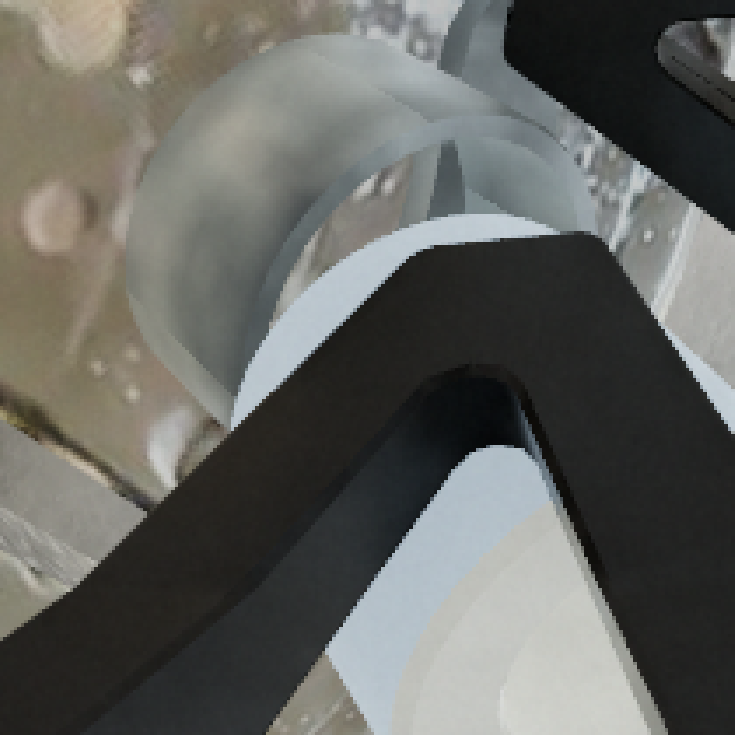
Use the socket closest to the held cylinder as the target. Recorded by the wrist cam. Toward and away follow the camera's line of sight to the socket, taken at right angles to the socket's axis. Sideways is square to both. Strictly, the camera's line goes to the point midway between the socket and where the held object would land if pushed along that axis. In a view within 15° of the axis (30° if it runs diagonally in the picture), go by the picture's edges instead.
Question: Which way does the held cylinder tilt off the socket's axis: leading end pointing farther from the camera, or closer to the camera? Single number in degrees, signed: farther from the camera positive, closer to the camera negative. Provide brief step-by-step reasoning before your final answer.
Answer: Leading end at (424, 393)
20 mm back along its center line: (545, 545)
If it were straight, that would be at (585, 523)
The difference has a component of 15.0 px closer to the camera
At about 7.55 px/mm, that's 15.0 / 7.55 = 2.0 mm
Its rear end leans asin(2.0 / 20) = 6° that way, so its leading end points farther from the camera
Final answer: 6
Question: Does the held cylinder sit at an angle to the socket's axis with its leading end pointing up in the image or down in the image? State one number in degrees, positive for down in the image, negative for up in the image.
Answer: -9
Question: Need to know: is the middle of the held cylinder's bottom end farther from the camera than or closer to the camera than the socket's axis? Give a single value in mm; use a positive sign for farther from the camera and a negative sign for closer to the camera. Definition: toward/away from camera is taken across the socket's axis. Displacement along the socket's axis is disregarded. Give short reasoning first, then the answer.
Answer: Leading end at (424, 393), socket at (433, 320)
Gap along the axis ≈ 9.6 mm
Pushed straight in, it lands at (359, 340)
Its miss has a component of 46.0 px closer to the camera
Scale that way ≈ 7.86 px/mm
Offset = 46.0 / 7.86 = 5.9 mm
Final answer: -5.9
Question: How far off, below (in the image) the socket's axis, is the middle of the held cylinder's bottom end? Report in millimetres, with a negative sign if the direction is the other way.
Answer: 5.4
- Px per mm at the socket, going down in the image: 11.2
